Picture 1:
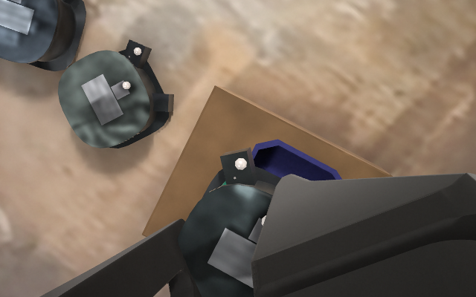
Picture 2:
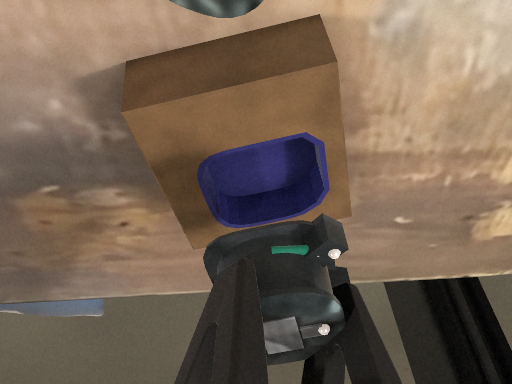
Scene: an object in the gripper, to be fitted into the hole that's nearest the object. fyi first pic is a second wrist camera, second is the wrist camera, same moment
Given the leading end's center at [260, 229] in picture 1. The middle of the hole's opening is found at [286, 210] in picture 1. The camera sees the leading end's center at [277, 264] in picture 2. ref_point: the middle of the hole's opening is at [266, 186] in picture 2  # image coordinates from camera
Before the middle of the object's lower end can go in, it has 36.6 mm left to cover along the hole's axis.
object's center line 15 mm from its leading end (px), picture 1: [254, 247]
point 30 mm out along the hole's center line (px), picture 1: [286, 236]
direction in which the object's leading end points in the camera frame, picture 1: [0.15, -0.11, 0.98]
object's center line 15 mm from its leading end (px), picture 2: [284, 312]
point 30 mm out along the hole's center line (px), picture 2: [278, 260]
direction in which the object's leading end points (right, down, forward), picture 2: [-0.09, -0.72, 0.69]
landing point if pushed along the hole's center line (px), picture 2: [262, 169]
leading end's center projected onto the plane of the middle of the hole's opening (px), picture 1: [265, 199]

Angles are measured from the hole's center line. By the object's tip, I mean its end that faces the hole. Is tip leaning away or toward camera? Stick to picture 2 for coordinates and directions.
away

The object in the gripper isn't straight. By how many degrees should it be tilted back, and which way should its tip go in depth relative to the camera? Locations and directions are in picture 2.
2°, tip toward the camera

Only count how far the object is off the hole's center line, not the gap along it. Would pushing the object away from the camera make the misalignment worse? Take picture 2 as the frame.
No

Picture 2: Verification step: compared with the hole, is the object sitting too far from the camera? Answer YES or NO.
NO

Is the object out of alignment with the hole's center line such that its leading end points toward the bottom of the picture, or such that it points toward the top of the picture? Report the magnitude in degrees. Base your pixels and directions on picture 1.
0 deg
